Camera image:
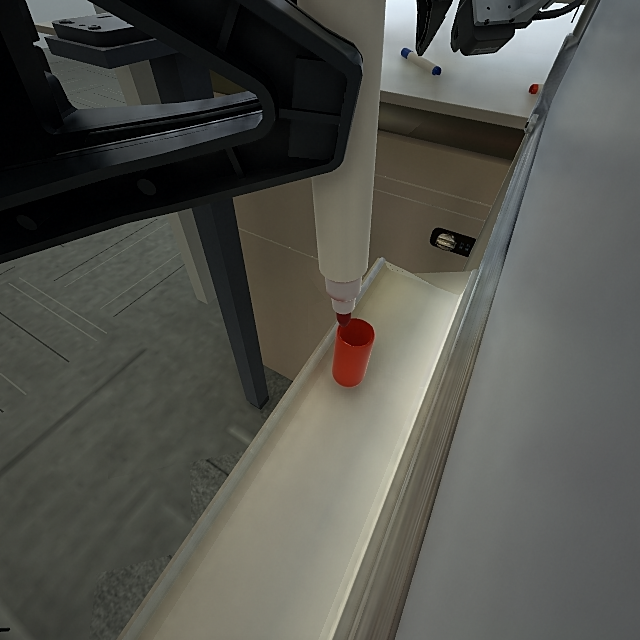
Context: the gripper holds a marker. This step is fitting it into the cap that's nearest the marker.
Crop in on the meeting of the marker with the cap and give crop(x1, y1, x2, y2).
crop(250, 240, 410, 400)
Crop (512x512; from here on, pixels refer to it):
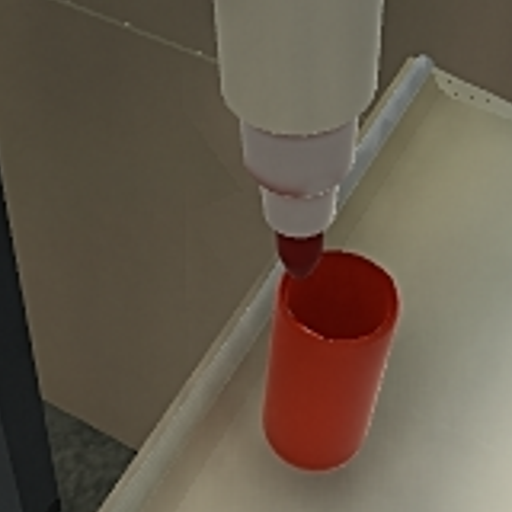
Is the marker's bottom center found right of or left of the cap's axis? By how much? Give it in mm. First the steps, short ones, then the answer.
Bottom at [300, 274], cap at [338, 295]
Gap along the axis ≈ 3.0 mm
Pushed straight in, it lands at [297, 297]
Its miss has a component of 40.8 px left
Scale that way ≈ 11.73 px/mm
Offset = 40.8 / 11.73 = 3.5 mm
So: left, 3.5 mm
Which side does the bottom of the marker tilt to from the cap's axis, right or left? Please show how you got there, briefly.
Bottom at [300, 274]
20 mm back along its center line: [298, 88]
If it were straight, that would be at [320, 89]
The difference has a component of 22.0 px left
At about 14.36 px/mm, that's 22.0 / 14.36 = 1.5 mm
Its rear end leans asin(1.5 / 20) = 4° that way, so its bottom points right
So: right
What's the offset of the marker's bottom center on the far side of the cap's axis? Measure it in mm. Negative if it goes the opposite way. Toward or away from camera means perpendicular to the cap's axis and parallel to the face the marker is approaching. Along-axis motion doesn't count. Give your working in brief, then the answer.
Bottom at [300, 274], cap at [338, 295]
Gap along the axis ≈ 3.0 mm
Pushed straight in, it lands at [297, 297]
Its miss has a component of 6.8 px toward the camera
Scale that way ≈ 9.04 px/mm
Offset = 6.8 / 9.04 = 0.8 mm
So: -0.8
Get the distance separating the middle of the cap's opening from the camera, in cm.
9.4 cm
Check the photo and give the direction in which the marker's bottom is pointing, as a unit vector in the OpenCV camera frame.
[0.06, 0.66, 0.75]
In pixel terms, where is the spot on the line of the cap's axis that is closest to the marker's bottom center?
[342, 272]
